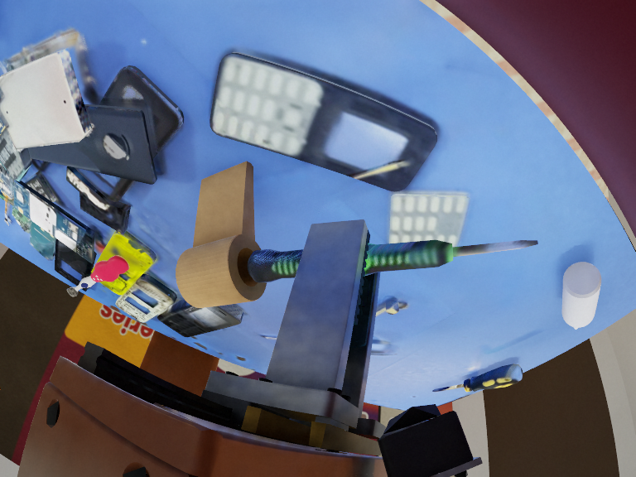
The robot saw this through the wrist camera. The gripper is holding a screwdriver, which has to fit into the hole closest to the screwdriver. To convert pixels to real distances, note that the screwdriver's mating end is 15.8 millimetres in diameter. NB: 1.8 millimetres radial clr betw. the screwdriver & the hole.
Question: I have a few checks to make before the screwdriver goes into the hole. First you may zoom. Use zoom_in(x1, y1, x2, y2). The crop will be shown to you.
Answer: zoom_in(210, 220, 310, 320)
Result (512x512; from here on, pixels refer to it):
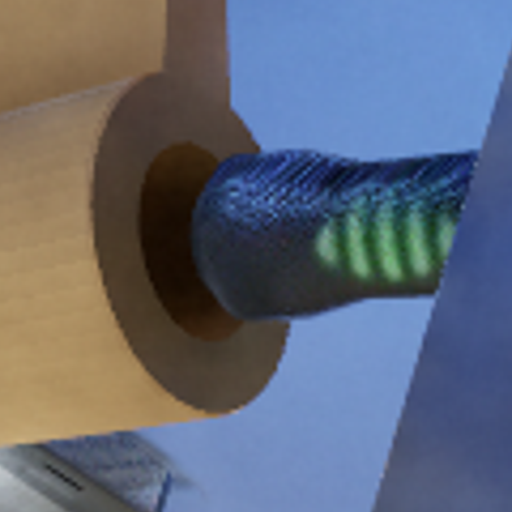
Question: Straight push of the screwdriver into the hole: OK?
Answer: Not yet. Tilt the screwdriver's tail end 7 deg up in the image, pivoting on its leading end. Then guide it straight in.
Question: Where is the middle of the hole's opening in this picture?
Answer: (200, 241)
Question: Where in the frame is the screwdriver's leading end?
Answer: (222, 239)
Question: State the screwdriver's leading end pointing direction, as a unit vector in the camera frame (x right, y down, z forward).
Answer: [-0.93, 0.09, 0.36]
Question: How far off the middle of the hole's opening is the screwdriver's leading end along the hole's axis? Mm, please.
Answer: 2.2 mm
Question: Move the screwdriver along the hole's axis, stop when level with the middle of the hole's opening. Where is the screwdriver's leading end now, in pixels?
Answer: (203, 242)
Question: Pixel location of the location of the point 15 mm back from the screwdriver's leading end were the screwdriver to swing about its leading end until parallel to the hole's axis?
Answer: (356, 210)
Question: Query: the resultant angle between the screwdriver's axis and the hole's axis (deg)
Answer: 7
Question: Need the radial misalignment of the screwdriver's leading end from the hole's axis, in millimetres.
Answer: 0.5
